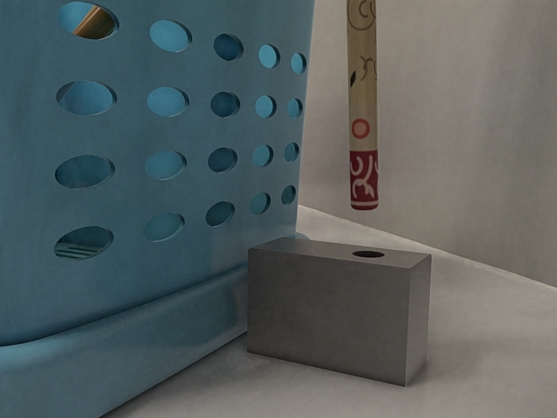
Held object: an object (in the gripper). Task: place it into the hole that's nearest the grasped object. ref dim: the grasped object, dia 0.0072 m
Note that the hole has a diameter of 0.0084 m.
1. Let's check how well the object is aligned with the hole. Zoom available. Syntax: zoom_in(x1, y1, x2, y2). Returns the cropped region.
zoom_in(240, 100, 440, 300)
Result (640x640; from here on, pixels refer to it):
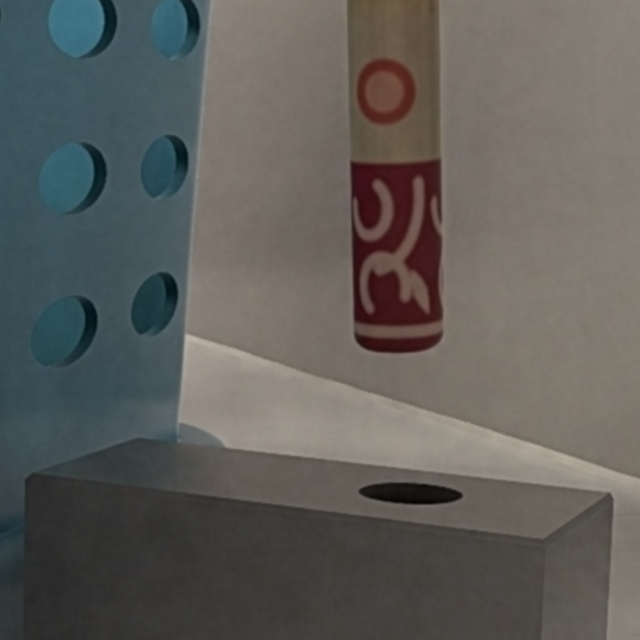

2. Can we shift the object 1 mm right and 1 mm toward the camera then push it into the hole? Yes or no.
No. Tilt the object's upper end 3° right and 3° away from the camera, pivoting on its leading end. Then make that move, and push it straight in.

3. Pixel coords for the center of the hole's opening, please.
(410, 493)

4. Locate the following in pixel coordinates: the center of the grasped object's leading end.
(398, 348)

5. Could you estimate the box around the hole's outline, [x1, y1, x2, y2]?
[358, 482, 463, 504]

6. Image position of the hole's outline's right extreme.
(463, 495)

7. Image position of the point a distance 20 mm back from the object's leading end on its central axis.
(394, 103)

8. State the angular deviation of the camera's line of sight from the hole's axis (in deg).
78°

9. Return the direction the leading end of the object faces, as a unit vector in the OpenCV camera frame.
[0.04, 0.98, 0.18]

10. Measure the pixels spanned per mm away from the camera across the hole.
2.6

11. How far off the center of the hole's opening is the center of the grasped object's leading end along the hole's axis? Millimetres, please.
12 mm

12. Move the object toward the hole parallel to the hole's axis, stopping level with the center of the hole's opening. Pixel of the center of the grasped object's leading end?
(393, 489)
